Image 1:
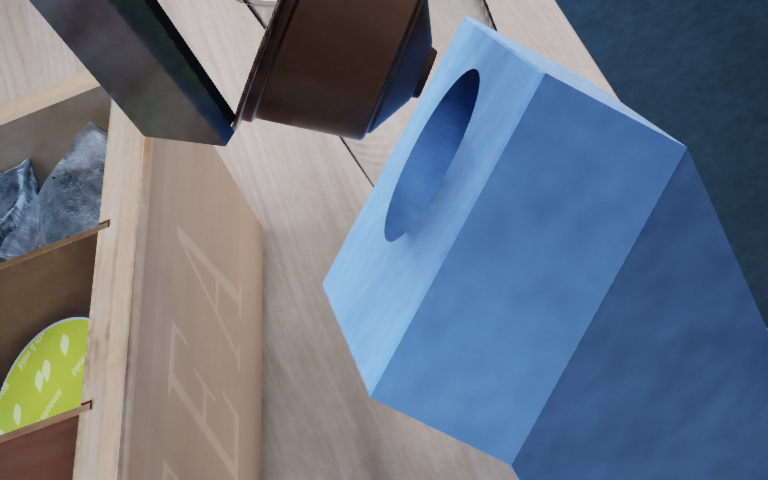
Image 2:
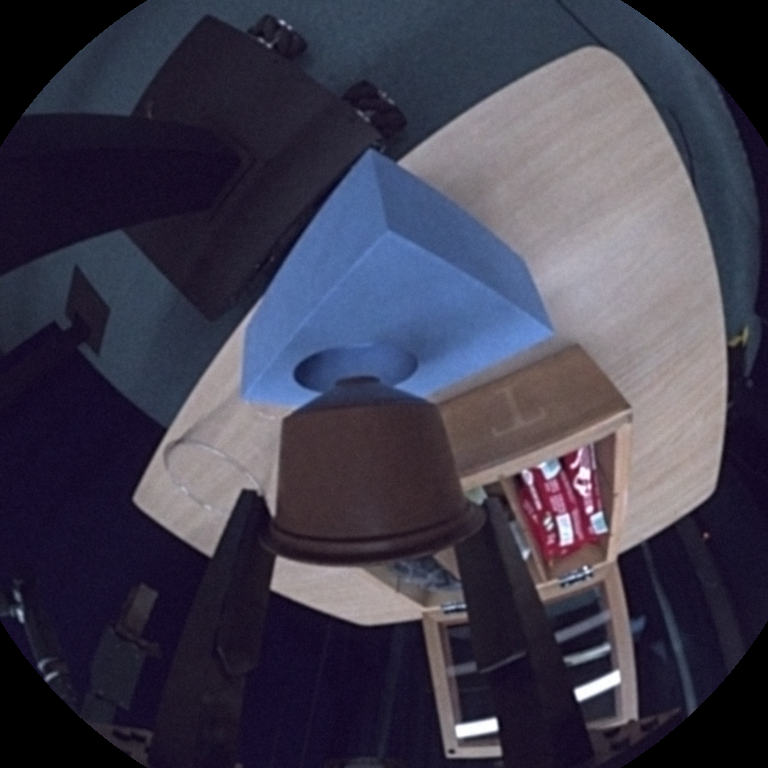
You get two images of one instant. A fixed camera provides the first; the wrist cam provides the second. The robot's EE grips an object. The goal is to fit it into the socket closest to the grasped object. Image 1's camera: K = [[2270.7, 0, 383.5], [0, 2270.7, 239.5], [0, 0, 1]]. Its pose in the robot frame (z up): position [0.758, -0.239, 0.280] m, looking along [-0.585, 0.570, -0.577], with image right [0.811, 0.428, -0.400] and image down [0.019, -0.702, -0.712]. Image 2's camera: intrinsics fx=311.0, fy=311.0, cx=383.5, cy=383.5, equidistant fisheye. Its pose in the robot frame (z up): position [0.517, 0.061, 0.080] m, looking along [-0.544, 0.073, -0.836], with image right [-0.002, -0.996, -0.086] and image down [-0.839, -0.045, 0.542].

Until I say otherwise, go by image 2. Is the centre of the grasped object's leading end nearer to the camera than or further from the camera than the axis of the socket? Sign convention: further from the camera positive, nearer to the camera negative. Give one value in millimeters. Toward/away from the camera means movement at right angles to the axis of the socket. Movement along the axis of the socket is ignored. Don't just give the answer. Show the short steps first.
Image 2: leading end at (357, 380), socket at (356, 373)
Image 1: leading end at (428, 74), socket at (431, 155)
Let g be the gap along the axis, d the offset away from image 2's camera, and s the offset to the right in image 2
s ≈ 0.2 mm
In image 2 it looks 1.6 mm out along the axis: 0.92 g + 0.38 d = 1.6
In image 1 it looks -15.3 mm across the axis (down is positive): 0.5 d + 0.86 s = -15.3
Solving: g = 14.5 mm, d = -30.9 mm
So: -30.9
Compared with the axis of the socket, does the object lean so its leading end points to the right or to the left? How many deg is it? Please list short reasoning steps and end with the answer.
Leading end at (357, 380)
30 mm back along its center line: (369, 502)
If it were straight, that would be at (371, 504)
The difference has a component of 1.0 px to the left
At about 4.3 px/mm, that's 1.0 / 4.3 = 0.2 mm
Its rear end leans asin(0.2 / 30) = 0° that way
So: 0 degrees
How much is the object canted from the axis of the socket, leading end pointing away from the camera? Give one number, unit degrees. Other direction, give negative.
-11
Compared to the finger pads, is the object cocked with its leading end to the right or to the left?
left
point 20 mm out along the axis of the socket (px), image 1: (355, 116)
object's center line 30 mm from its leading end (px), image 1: (300, 22)
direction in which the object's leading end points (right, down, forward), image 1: [0.93, 0.37, 0.04]
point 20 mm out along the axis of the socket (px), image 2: (361, 428)
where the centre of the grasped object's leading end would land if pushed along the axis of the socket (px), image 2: (352, 329)
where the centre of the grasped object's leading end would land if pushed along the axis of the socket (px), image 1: (485, 104)
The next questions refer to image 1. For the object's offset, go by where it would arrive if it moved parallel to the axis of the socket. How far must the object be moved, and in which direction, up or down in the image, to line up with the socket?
15.7 mm down
